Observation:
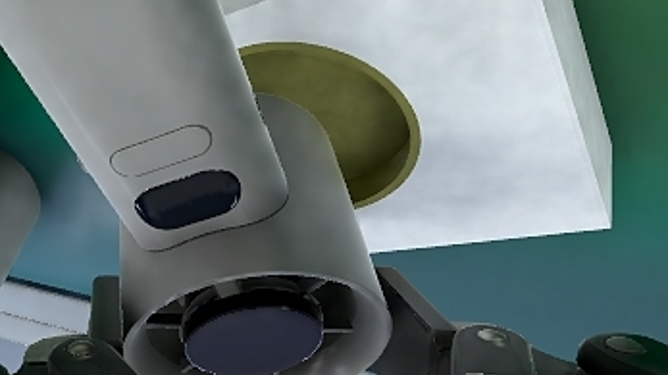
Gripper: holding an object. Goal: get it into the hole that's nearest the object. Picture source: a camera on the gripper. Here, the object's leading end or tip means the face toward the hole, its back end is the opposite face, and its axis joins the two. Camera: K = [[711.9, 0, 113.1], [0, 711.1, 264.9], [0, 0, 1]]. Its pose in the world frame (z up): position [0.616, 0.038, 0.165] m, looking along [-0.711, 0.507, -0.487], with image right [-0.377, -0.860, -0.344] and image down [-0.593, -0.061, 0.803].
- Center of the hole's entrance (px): [293, 138]
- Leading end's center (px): [223, 173]
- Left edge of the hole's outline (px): [190, 107]
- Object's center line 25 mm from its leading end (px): [236, 247]
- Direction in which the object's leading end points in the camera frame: [-0.03, -0.79, 0.61]
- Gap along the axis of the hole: 14.8 mm
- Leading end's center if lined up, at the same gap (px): [281, 179]
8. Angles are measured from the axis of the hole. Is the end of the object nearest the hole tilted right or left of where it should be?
left
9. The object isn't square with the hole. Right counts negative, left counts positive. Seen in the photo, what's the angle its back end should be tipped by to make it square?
21°
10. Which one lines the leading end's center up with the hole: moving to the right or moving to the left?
Right
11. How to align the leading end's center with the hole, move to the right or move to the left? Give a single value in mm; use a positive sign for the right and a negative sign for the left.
14.4
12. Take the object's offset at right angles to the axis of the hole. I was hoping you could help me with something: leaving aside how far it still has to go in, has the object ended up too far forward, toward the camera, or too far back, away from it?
back
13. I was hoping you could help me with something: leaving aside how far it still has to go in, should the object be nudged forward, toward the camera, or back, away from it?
forward
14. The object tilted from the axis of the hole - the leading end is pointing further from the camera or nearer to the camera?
Further
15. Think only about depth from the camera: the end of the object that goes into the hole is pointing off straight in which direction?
Away from the camera
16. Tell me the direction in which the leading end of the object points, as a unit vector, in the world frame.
[0.05, 0.38, -0.92]
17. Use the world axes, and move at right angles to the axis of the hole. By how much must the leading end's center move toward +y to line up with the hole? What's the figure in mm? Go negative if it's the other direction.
-14.8
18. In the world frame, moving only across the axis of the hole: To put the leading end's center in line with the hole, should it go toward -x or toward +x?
-x
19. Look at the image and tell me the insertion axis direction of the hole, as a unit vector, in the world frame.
[0.00, 0.00, -1.00]
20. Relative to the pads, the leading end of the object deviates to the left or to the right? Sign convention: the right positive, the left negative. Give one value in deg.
-1
